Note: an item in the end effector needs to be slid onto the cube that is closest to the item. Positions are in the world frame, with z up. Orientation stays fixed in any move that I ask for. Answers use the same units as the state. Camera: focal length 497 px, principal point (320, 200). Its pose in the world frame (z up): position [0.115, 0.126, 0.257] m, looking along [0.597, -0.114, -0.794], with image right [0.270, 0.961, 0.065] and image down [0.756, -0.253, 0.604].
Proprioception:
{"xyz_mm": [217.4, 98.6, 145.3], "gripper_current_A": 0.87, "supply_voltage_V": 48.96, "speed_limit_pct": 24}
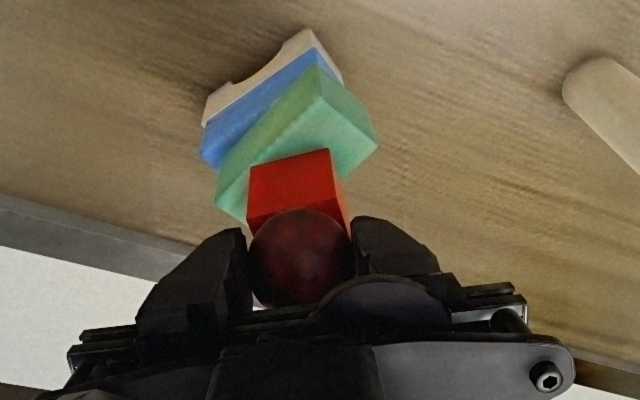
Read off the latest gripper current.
0.87 A
